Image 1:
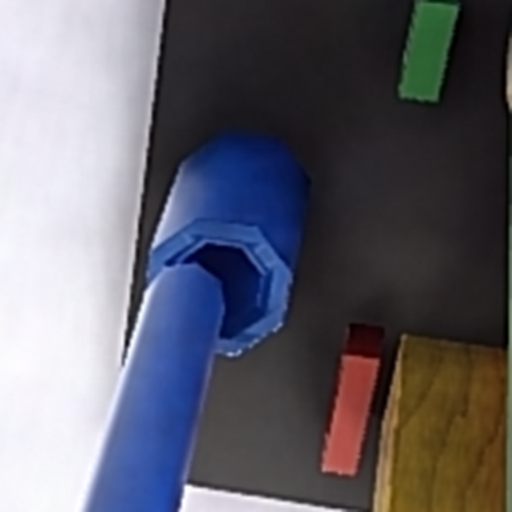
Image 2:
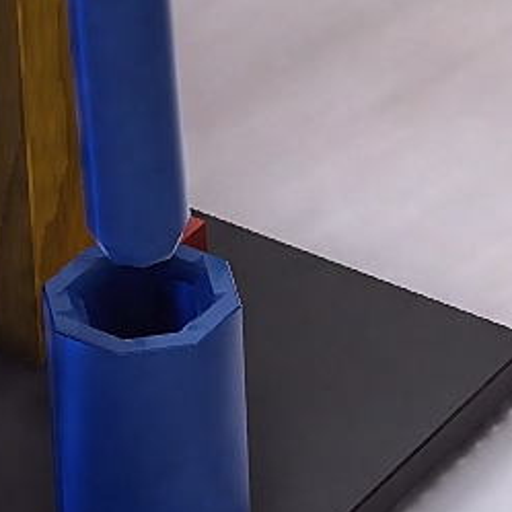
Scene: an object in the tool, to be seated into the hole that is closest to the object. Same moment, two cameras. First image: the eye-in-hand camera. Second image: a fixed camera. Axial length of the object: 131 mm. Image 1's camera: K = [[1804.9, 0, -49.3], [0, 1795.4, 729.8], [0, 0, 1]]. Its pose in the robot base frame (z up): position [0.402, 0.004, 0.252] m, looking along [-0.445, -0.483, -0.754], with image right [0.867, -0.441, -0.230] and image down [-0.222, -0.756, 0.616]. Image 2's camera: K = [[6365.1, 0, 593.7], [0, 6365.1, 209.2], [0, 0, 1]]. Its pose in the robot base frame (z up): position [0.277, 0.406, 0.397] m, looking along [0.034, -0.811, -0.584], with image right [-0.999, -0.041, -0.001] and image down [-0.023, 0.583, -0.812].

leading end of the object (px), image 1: (188, 289)
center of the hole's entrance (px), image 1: (216, 288)
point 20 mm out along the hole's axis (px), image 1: (196, 360)
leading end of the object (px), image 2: (140, 246)
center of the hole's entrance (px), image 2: (141, 294)
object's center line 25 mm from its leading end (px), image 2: (121, 26)
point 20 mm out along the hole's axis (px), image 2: (131, 122)
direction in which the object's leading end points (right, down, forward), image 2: [0.03, 0.81, 0.59]
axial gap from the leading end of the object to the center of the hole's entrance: 8.9 mm
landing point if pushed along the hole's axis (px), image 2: (144, 322)
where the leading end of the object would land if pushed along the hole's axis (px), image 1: (197, 259)
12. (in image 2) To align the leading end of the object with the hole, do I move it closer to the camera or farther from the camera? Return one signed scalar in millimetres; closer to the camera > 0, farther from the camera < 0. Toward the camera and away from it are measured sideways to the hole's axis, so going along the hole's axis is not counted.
-4.6
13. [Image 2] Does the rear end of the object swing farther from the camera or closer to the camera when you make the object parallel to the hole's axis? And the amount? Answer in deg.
farther, 0.1°
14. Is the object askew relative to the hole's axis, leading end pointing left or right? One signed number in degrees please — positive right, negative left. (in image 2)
1.5
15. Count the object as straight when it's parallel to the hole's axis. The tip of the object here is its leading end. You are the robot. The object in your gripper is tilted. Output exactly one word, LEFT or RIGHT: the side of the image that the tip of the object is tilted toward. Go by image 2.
RIGHT
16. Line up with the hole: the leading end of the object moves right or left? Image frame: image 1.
right
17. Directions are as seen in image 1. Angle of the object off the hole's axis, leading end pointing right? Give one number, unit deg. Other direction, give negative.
-1.0
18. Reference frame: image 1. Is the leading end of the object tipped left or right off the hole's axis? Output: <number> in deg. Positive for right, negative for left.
-1.0
